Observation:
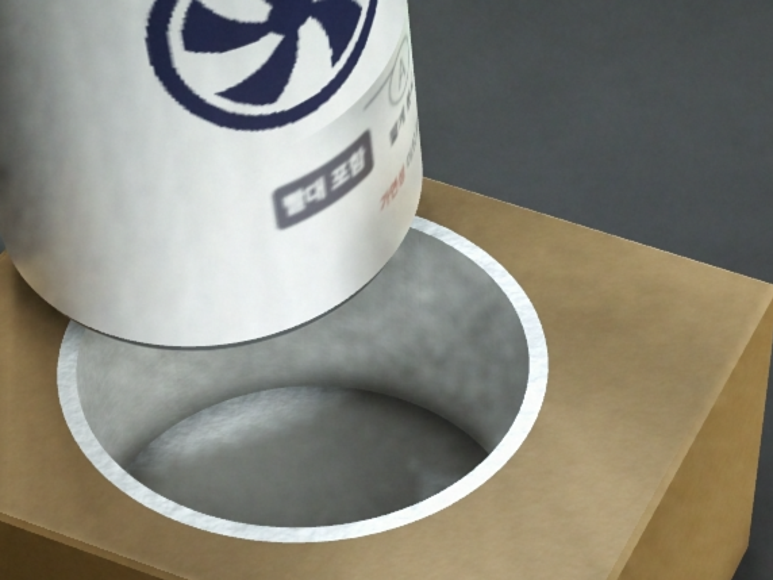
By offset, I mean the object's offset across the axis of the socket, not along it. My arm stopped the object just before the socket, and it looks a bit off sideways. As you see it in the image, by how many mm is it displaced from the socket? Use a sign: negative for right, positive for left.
+11.5 mm

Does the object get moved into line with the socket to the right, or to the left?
right

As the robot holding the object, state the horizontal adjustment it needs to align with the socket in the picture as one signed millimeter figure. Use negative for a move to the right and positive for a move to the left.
-11.5 mm

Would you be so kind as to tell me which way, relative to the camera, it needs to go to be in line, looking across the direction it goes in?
Toward the camera

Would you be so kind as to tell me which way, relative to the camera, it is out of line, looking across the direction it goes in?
Away from the camera

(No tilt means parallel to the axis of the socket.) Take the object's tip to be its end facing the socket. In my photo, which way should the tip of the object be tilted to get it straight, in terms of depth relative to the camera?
Toward the camera

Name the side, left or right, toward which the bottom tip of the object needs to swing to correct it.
left

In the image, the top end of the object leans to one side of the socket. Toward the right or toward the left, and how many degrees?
Toward the left, 4.0°
